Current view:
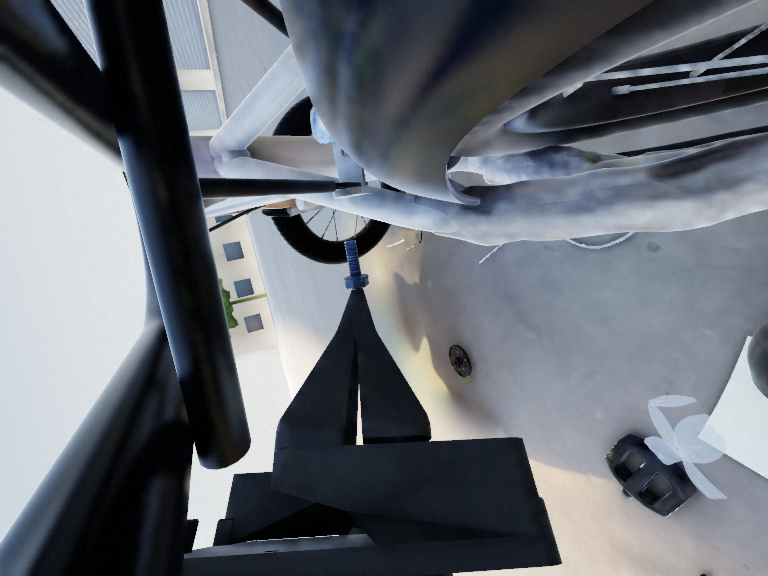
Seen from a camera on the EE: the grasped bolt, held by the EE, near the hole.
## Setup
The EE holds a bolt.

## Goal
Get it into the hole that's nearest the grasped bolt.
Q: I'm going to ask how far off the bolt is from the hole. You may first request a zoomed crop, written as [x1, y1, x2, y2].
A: [240, 160, 410, 330]
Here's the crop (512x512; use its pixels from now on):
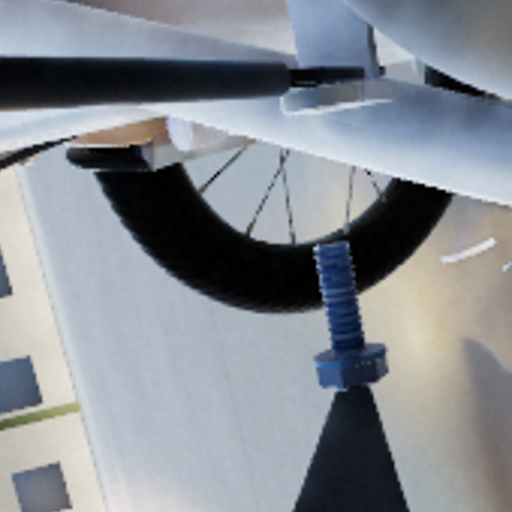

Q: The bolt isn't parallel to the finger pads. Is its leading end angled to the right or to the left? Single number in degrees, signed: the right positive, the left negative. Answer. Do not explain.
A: -8

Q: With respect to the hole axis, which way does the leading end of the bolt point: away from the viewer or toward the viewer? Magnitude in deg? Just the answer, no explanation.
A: 0 degrees

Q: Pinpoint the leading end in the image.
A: (331, 245)

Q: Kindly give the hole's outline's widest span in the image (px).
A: 47

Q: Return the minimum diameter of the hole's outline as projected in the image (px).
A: 3

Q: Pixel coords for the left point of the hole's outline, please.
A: (299, 111)

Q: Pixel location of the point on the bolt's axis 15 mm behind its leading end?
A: (347, 339)

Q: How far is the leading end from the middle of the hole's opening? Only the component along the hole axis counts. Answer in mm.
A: 20.3 mm

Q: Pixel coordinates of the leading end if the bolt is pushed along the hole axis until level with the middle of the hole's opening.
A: (307, 109)

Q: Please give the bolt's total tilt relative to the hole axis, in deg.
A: 0
